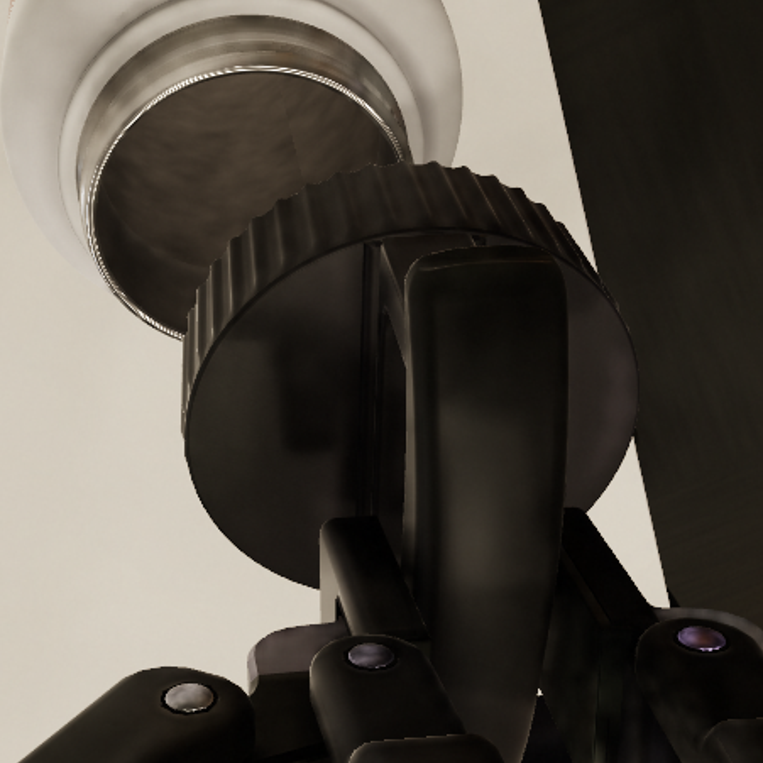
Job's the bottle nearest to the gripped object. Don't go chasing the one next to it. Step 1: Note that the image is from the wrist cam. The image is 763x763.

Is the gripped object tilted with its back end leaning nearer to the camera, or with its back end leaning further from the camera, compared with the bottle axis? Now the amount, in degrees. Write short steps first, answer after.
Leading end at [389, 352]
50 mm back along its center line: [450, 559]
If it were straight, that would be at [454, 576]
The difference has a component of 16.5 px nearer to the camera
At about 5.05 px/mm, that's 16.5 / 5.05 = 3.3 mm
Its back end leans asin(3.3 / 50) = 4° that way, so its leading end points further from the camera
So: nearer, 4°
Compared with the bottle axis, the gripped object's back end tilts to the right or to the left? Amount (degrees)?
0°
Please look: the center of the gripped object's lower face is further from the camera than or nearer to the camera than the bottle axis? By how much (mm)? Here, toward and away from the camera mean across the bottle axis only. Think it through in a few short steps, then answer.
Leading end at [389, 352], bottle at [251, 220]
Gap along the axis ≈ 27.6 mm
Pushed straight on, it lands at [363, 260]
Its miss has a component of 66.0 px further from the camera
Scale that way ≈ 4.81 px/mm
Offset = 66.0 / 4.81 = 13.7 mm
So: further, 13.7 mm
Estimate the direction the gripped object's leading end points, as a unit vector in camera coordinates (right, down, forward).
[-0.07, -0.60, 0.79]
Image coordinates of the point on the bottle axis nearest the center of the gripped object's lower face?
[267, 311]
